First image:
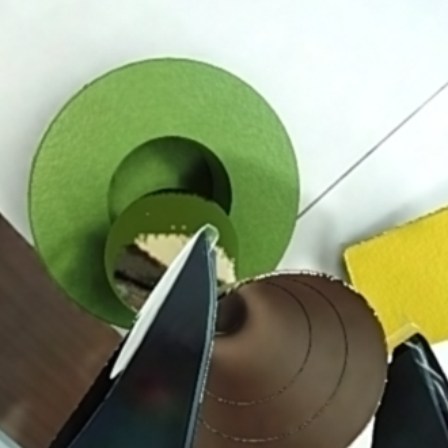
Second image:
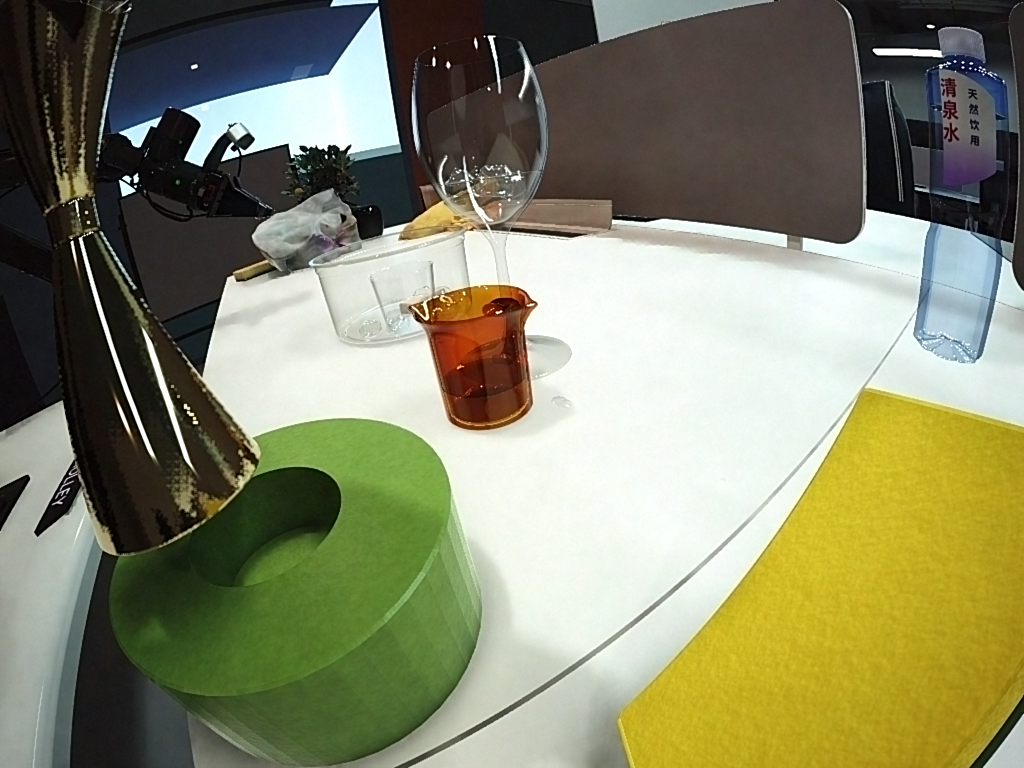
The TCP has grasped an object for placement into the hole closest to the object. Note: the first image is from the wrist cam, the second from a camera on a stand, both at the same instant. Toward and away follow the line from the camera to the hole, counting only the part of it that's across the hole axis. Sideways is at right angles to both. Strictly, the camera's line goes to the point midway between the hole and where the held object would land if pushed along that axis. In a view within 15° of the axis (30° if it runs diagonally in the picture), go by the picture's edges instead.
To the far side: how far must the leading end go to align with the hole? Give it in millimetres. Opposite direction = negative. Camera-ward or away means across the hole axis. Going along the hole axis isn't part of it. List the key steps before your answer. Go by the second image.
The second image: leading end at [175, 490], hole at [260, 519]
The first image: leading end at [172, 256], hole at [170, 200]
Let g be the gap along the axis, d the offset away from the second image's camera, and s the offset to the right in the second image
s ≈ -17.6 mm
In the second image it looks 17.4 mm out along the axis: 0.84 g + 0.54 d + 0.04 s = 17.4
In the first image it looks 12.4 mm out along the axis: 0.27 g - 0.96 d - 0.01 s = 12.4
Solving: g = 25.2 mm, d = -5.7 mm
Answer: 5.7
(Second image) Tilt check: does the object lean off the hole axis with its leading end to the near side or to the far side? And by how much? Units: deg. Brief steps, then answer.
If it were straight, the object would be seen about 65° from end-on
It's seen about 70° from end-on
Its tail end leans 70 - 65 = 5° to the far side, so its leading end points to the near side
Answer: near side, 5°
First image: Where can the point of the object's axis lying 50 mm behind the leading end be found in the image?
[200, 287]
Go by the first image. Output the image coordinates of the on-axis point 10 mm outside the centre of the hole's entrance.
[176, 203]
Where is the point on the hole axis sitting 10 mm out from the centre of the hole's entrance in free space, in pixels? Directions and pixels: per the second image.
[246, 494]
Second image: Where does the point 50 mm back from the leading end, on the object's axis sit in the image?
[95, 306]
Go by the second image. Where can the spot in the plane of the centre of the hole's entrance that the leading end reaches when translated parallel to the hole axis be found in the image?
[219, 559]
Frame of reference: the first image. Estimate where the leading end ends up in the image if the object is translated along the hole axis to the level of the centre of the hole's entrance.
[159, 242]
